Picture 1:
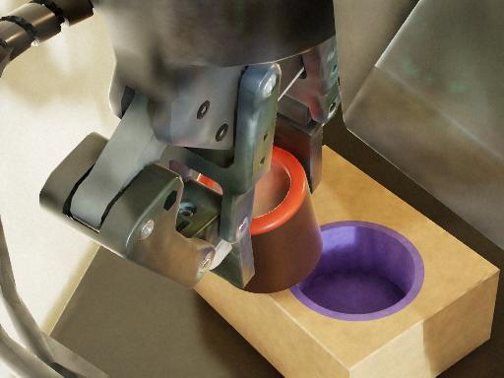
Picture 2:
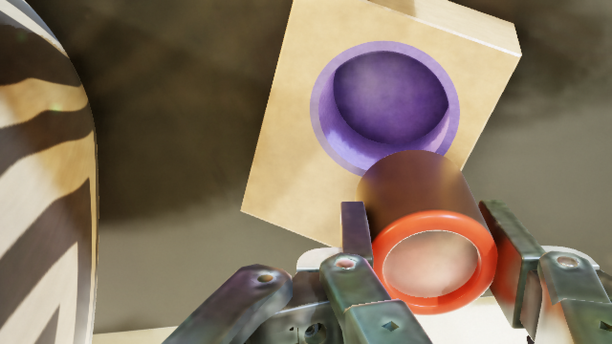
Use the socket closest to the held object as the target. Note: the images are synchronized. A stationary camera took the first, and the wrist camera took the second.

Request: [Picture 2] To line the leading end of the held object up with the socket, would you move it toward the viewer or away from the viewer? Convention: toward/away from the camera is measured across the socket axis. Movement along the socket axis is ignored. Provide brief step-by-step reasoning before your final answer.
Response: Picture 2: leading end at (410, 198), socket at (382, 115)
Picture 1: leading end at (268, 248), socket at (353, 268)
Let g be the gap along the axis, d the offset away from picture 2's camera, and s the offset to the right in picture 2
s ≈ 15.9 mm
In picture 2 it looks 23.8 mm out along the axis: 0.42 g + 0.9 d - 0.1 s = 23.8
In picture 1 it looks 6.4 mm out along the axis: 0.7 g + 0.45 d - 0.55 s = 6.4
Solving: g = 5.0 mm, d = 25.9 mm
Answer: toward
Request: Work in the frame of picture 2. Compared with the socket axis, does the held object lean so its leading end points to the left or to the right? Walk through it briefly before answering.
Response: Leading end at (410, 198)
30 mm back along its center line: (424, 255)
If it were straight, that would be at (401, 252)
The difference has a component of 23.5 px to the right
At about 3.47 px/mm, that's 23.5 / 3.47 = 6.8 mm
Its back end leans asin(6.8 / 30) = 13° that way, so its leading end points to the left
Answer: left
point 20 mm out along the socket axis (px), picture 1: (354, 226)
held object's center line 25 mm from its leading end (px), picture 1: (255, 205)
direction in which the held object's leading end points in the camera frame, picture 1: [0.20, 0.62, 0.76]
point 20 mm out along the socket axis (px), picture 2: (373, 142)
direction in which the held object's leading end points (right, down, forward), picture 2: [0.03, -0.51, 0.86]
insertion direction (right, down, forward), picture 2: [0.26, -0.49, 0.83]
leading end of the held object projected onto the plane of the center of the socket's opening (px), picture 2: (412, 191)
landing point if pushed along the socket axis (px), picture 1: (269, 258)
